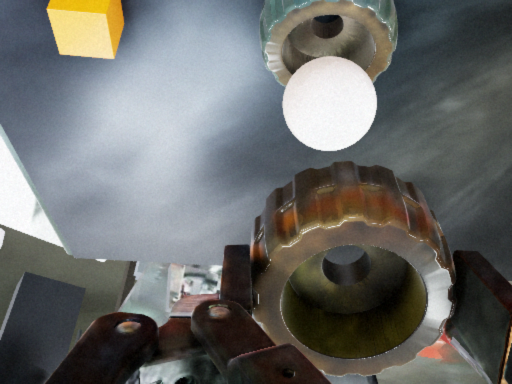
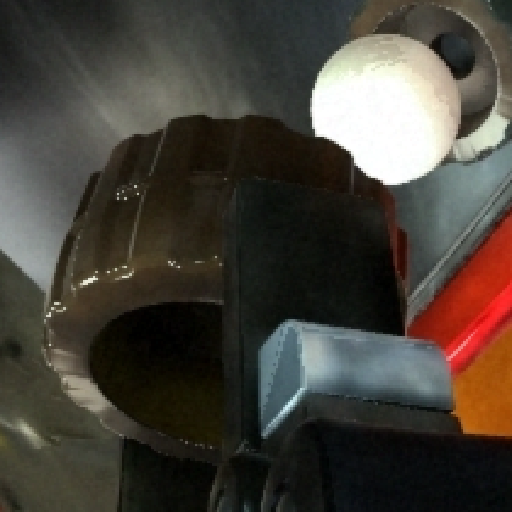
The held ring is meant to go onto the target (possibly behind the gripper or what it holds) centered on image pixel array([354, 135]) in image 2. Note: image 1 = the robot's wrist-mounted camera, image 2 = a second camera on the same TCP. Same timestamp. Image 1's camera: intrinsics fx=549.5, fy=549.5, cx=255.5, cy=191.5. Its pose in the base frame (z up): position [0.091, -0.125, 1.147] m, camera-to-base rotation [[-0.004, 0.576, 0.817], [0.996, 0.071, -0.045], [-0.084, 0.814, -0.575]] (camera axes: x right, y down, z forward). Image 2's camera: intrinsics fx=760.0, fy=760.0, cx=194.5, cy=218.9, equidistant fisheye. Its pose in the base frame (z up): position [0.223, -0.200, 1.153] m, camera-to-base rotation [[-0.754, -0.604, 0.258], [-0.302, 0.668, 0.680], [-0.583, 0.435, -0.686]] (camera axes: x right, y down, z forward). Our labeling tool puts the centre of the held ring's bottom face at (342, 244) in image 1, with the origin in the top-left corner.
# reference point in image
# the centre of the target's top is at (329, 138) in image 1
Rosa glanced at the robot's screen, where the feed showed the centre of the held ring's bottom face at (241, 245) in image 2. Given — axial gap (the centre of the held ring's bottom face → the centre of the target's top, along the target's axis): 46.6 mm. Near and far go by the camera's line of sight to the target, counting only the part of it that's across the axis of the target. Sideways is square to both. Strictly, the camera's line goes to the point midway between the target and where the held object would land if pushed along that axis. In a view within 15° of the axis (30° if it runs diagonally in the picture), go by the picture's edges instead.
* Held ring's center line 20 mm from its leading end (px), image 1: (349, 280)
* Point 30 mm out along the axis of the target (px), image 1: (328, 203)
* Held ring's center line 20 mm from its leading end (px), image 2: (224, 329)
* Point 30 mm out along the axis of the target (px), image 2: (291, 188)
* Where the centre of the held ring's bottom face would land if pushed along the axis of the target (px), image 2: (349, 153)
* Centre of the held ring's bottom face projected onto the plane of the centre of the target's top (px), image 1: (342, 138)

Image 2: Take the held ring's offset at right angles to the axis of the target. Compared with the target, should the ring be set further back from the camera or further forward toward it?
Further forward

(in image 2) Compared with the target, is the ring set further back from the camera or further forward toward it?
Further back

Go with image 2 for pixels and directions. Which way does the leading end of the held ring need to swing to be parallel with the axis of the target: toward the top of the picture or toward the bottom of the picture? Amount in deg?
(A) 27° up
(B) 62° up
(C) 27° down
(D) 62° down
C

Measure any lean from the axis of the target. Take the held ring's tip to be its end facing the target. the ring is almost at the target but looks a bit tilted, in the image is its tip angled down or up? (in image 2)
its tip is angled up.

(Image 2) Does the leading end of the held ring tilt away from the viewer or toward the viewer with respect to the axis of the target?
Away
